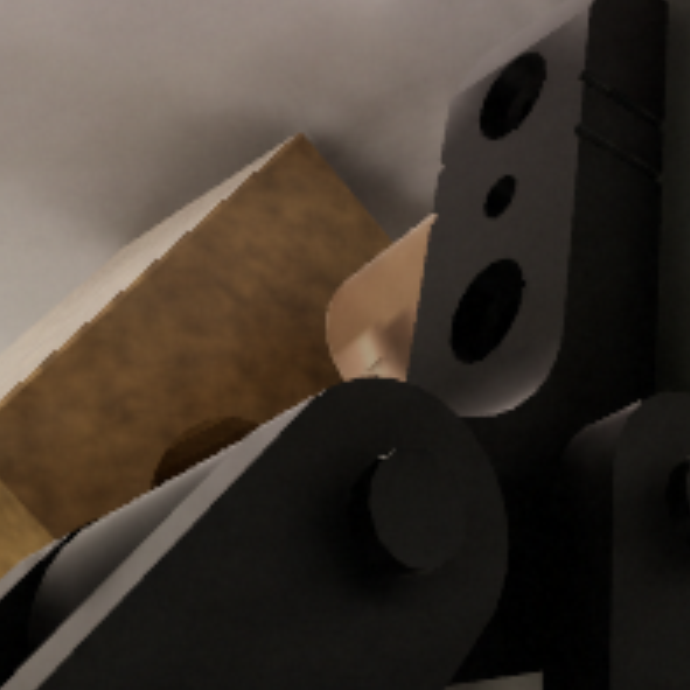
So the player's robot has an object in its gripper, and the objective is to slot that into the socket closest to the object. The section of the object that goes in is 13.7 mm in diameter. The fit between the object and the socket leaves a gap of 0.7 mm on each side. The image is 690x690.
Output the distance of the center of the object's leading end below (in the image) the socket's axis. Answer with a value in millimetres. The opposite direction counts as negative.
-6.5
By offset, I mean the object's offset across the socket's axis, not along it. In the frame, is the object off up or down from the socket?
up
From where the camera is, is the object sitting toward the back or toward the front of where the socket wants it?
back
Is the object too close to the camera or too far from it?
Too far
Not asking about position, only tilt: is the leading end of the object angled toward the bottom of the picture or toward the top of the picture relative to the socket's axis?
Down
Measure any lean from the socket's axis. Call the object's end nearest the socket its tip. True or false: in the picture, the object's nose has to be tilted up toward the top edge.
True
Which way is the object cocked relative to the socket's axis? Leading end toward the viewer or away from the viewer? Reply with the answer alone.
Toward
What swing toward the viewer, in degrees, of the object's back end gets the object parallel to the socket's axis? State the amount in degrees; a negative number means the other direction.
6
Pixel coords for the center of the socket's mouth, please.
[234, 509]
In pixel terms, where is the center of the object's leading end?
[385, 349]
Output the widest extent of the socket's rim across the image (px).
190
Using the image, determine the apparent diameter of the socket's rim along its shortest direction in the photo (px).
163
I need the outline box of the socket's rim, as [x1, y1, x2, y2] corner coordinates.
[149, 417, 313, 605]
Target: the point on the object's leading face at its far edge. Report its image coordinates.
[434, 328]
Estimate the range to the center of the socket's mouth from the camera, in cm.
13.9 cm
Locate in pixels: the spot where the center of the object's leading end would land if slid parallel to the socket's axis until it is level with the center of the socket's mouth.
[340, 372]
